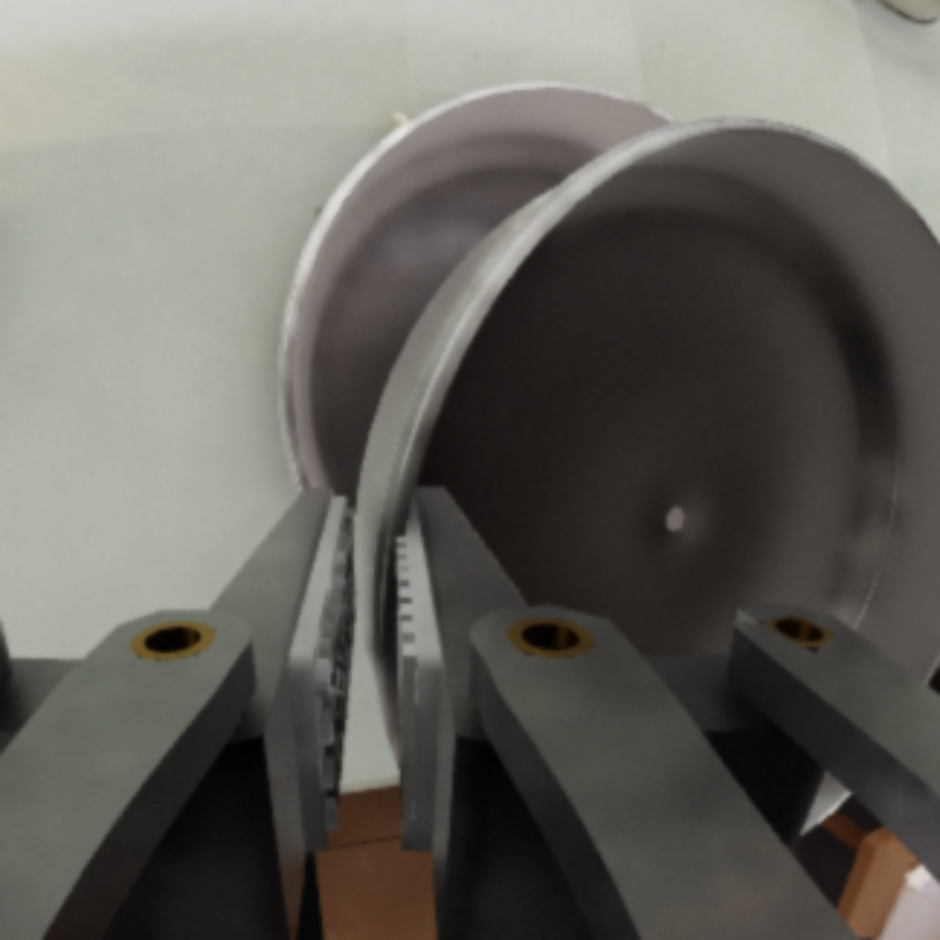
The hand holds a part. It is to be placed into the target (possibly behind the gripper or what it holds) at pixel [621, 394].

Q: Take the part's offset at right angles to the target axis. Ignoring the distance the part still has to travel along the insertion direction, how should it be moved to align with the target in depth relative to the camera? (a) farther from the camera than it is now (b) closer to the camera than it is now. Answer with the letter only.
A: b

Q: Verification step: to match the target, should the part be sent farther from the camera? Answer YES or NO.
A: NO

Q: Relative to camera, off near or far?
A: Far

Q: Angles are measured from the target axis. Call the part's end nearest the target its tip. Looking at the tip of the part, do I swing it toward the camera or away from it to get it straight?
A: Away

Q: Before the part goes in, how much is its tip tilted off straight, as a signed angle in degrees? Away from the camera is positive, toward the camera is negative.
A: -1.5°

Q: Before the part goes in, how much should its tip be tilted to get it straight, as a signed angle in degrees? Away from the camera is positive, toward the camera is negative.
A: +1.5°

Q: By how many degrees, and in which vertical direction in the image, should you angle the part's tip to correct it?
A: 6.0° down

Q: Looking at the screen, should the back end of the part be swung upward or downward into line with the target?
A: upward

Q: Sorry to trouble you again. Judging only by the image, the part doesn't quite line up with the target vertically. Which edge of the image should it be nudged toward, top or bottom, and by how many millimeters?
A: Top, 26 mm

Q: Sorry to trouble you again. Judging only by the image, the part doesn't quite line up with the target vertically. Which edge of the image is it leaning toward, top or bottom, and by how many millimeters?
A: Bottom, 26 mm

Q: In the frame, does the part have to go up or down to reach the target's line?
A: It has to go up in the frame.
